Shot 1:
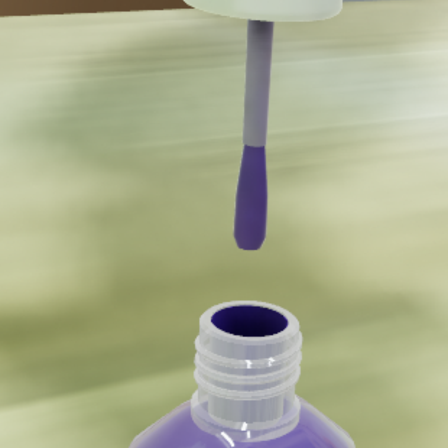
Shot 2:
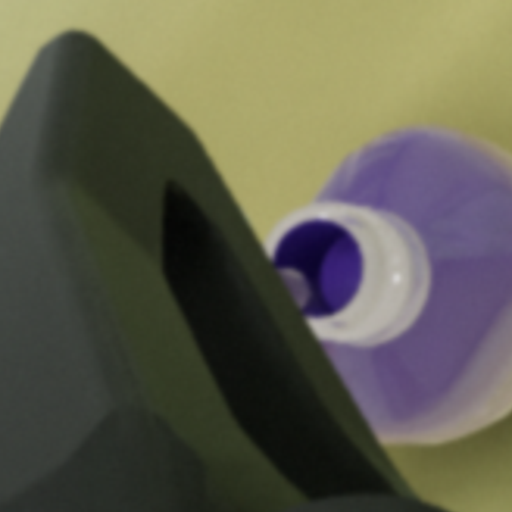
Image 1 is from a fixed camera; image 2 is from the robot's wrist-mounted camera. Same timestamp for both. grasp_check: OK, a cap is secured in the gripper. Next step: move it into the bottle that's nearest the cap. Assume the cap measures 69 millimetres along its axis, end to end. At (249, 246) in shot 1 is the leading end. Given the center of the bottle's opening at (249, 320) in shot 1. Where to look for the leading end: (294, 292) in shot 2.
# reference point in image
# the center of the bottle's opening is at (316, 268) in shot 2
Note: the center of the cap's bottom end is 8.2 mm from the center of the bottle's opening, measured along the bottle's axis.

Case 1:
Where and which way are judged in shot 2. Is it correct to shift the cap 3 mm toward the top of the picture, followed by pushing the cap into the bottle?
Yes. It's already straight, so go ahead.
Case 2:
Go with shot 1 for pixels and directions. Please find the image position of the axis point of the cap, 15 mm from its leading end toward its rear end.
(255, 121)
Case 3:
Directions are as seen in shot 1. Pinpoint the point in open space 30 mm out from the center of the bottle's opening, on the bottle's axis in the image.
(262, 67)
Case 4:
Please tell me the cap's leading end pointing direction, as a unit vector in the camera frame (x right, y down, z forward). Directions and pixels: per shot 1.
[-0.09, 0.87, 0.49]
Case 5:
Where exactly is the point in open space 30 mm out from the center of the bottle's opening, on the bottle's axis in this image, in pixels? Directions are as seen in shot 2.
(182, 244)
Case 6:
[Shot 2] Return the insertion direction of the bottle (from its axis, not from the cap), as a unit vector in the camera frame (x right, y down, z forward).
[0.38, 0.04, 0.93]
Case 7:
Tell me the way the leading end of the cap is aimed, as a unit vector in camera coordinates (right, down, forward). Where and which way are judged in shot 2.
[0.38, 0.03, 0.92]
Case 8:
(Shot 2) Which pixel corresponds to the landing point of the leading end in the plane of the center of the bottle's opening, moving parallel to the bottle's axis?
(327, 297)
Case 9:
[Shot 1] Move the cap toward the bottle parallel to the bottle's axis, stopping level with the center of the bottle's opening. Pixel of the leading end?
(246, 309)
